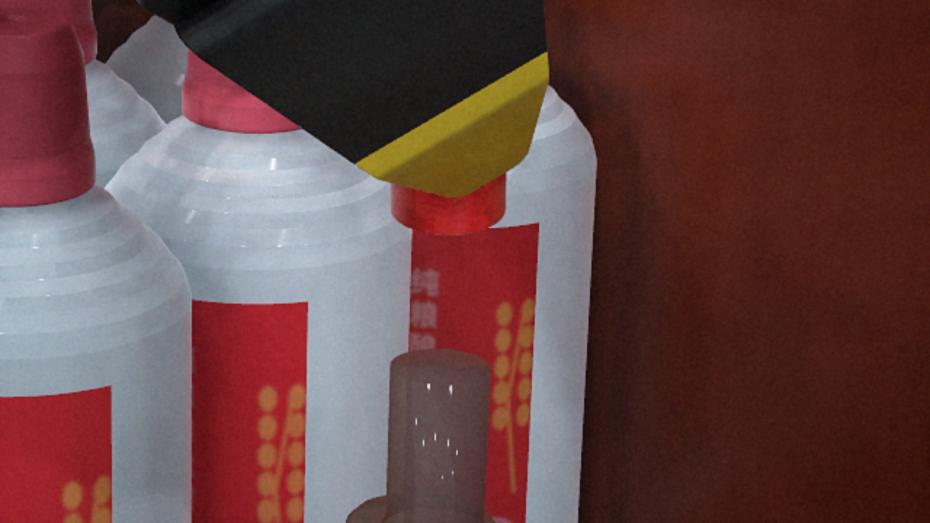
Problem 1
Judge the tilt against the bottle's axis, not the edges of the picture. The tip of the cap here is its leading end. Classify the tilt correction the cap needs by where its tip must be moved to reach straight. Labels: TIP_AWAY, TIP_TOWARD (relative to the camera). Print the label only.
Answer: TIP_TOWARD
